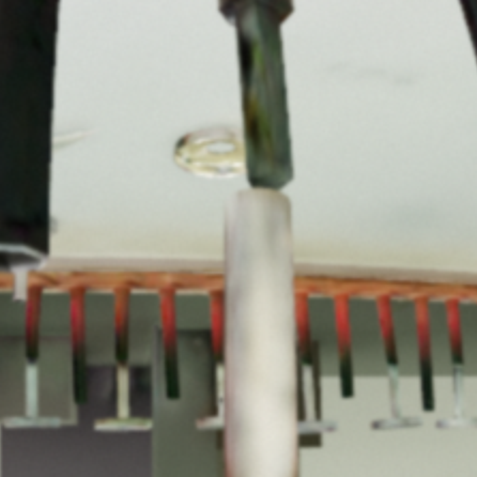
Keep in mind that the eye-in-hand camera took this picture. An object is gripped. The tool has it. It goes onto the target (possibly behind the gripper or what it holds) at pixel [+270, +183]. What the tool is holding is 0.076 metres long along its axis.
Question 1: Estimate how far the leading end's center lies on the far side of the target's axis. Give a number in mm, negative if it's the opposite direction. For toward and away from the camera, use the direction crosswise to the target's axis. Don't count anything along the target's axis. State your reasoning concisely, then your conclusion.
Leading end at [257, 203], target at [270, 183]
Gap along the axis ≈ 4.7 mm
Pushed straight on, it lands at [256, 180]
Its miss has a component of 3.3 px toward the camera
Scale that way ≈ 1.94 px/mm
Offset = 3.3 / 1.94 = 1.7 mm
=> -1.7
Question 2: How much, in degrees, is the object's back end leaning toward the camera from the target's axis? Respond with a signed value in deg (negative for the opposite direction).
8
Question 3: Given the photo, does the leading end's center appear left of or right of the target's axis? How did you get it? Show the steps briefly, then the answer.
Leading end at [257, 203], target at [270, 183]
Gap along the axis ≈ 4.7 mm
Pushed straight on, it lands at [256, 180]
Its miss has a component of 13.6 px left
Scale that way ≈ 5.28 px/mm
Offset = 13.6 / 5.28 = 2.6 mm
=> left
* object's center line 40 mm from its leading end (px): [260, 417]
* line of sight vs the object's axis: 62 degrees
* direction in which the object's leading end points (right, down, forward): [0.00, -0.97, 0.26]
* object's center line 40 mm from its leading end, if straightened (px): [262, 420]
